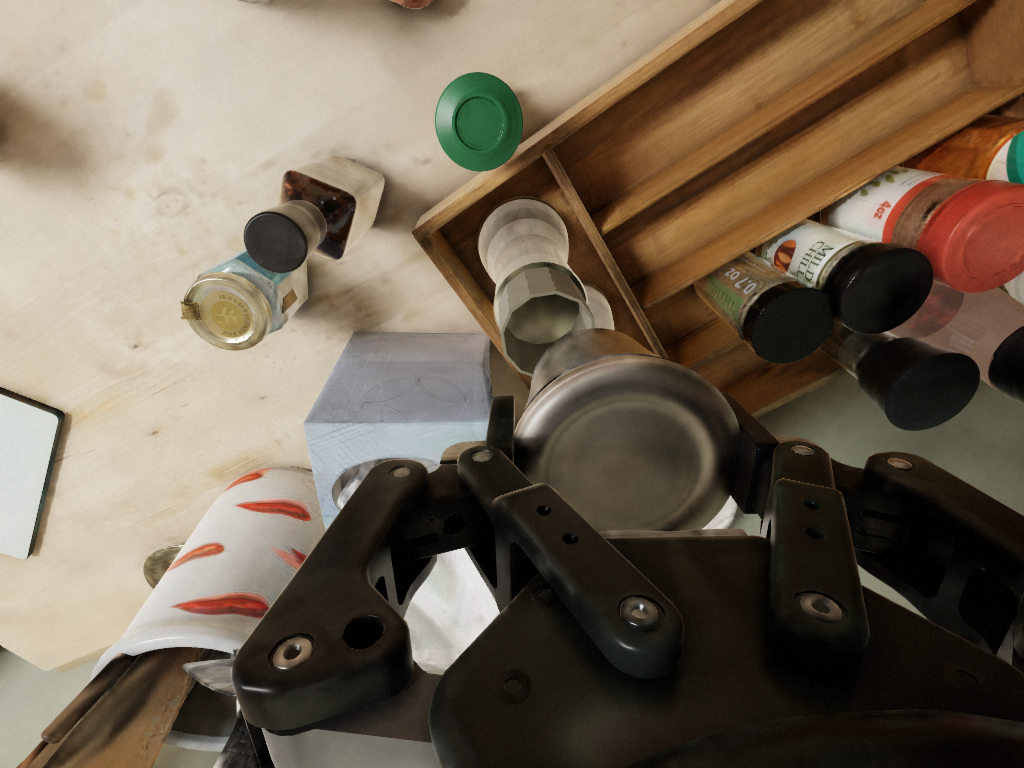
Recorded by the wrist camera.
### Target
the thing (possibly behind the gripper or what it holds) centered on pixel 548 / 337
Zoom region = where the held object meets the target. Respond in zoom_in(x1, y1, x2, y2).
zoom_in(380, 200, 770, 590)
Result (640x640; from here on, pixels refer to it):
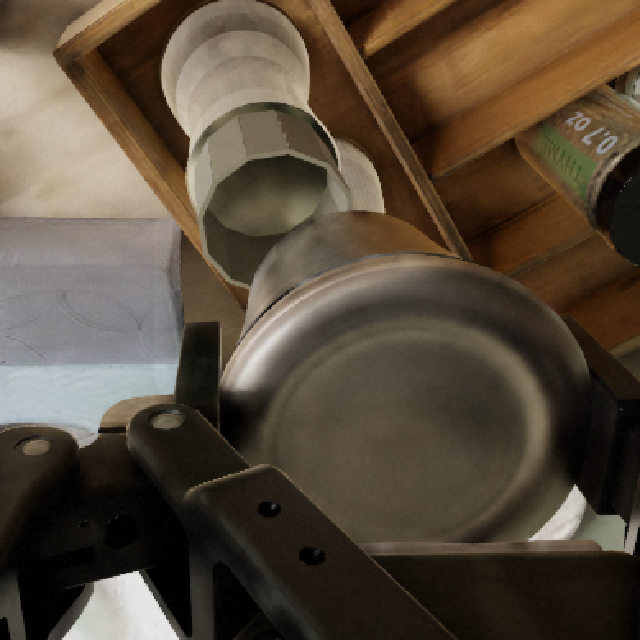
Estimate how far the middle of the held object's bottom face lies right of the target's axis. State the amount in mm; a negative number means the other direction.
+11.0
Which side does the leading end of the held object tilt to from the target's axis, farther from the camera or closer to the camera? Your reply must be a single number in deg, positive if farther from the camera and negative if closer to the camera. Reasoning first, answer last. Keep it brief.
If it were straight, the held object would be seen about 32° from end-on
It's seen about 24° from end-on
Its back end leans 32 - 24 = 8° closer to the camera, so its leading end points farther from the camera
=> +8
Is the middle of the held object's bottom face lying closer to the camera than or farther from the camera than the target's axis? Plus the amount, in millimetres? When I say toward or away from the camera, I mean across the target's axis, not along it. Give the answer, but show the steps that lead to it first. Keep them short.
Leading end at [349, 308], target at [276, 225]
Gap along the axis ≈ 35.2 mm
Pushed straight on, it lands at [325, 244]
Its miss has a component of 33.2 px farther from the camera
Scale that way ≈ 3.29 px/mm
Offset = 33.2 / 3.29 = 10.1 mm
=> 10.1 mm farther
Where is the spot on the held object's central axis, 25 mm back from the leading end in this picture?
[367, 353]
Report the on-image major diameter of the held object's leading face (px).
208
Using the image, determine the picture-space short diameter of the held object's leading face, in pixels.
186
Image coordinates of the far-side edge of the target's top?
[298, 290]
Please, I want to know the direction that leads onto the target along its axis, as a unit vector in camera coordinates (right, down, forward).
[-0.05, -0.49, 0.87]
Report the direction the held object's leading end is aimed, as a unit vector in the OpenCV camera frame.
[0.00, -0.37, 0.93]
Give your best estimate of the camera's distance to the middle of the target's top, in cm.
22.1 cm
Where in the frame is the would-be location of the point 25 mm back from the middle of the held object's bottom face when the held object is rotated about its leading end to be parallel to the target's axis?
[372, 367]
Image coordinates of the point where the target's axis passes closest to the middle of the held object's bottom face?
[293, 287]
